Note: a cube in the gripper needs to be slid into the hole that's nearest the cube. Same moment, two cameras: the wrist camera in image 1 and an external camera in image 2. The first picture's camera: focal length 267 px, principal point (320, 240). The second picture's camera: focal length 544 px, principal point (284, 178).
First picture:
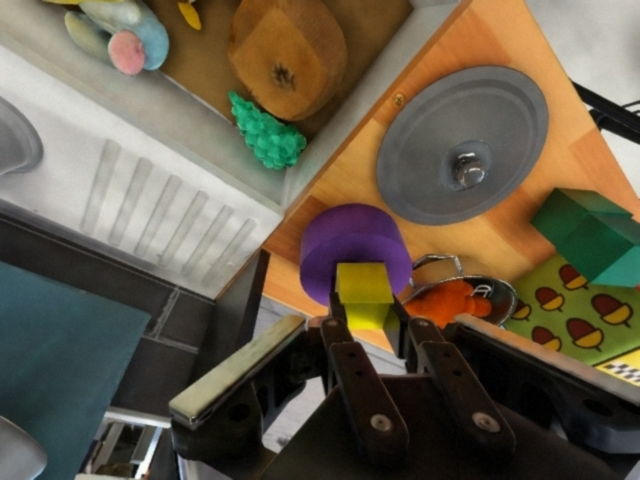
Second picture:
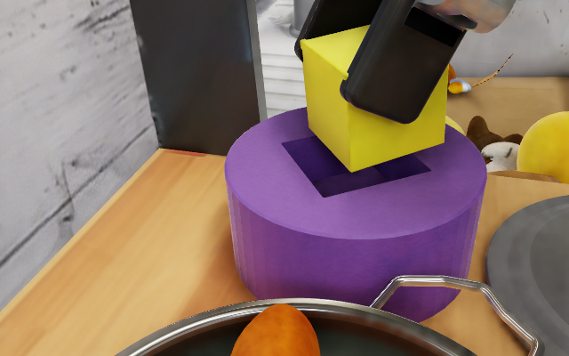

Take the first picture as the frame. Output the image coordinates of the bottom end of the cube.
(358, 277)
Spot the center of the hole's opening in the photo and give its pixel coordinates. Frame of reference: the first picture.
(355, 277)
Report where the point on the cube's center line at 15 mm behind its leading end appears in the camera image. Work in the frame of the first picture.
(361, 297)
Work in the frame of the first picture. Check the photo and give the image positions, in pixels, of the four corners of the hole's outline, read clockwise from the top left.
(332, 259), (383, 260), (375, 293), (330, 293)
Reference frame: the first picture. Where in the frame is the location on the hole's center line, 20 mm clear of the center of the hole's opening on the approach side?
(359, 301)
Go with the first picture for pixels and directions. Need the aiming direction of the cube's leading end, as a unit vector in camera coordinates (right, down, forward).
[-0.02, -0.70, 0.71]
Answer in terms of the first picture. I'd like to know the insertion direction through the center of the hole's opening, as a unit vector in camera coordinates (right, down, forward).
[-0.01, -0.64, 0.77]
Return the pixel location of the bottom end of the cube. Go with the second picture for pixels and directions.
(373, 134)
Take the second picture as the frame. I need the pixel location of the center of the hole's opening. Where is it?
(352, 156)
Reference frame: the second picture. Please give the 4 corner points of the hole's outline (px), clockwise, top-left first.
(280, 143), (376, 122), (432, 170), (322, 198)
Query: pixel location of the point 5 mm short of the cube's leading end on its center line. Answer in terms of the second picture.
(372, 120)
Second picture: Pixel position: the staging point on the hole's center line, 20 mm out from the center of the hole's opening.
(354, 94)
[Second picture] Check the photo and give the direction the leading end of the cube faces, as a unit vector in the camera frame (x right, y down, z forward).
[0.12, 0.81, 0.57]
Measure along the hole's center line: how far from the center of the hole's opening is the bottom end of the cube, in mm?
6.0 mm
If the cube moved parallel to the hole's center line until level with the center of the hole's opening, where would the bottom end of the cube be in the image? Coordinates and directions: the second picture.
(372, 152)
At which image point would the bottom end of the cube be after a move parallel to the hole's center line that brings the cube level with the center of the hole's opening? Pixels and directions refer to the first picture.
(357, 271)
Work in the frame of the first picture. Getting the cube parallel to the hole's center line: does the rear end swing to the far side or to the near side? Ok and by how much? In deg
5° to the near side
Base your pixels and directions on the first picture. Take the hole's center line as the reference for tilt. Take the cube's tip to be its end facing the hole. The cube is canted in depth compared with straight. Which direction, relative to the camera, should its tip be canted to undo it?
Away from the camera
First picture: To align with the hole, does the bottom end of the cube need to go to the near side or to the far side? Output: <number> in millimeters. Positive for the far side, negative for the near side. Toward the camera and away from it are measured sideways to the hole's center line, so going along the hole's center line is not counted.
6.3
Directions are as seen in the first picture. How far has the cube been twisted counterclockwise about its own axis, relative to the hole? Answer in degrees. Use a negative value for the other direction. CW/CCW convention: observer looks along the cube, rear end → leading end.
1
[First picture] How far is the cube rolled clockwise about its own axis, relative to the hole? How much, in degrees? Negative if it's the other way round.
-1
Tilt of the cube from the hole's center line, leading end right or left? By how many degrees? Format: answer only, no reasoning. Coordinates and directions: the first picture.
1° right
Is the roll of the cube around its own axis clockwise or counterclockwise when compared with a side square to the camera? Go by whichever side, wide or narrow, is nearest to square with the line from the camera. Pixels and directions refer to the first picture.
Clockwise
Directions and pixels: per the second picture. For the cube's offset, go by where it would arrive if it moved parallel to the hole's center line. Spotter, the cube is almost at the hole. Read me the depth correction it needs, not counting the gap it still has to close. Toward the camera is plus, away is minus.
+2.8 mm
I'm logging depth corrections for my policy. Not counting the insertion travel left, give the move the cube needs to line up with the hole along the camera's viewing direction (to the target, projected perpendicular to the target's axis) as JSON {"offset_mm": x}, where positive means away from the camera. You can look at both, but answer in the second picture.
{"offset_mm": -2.8}
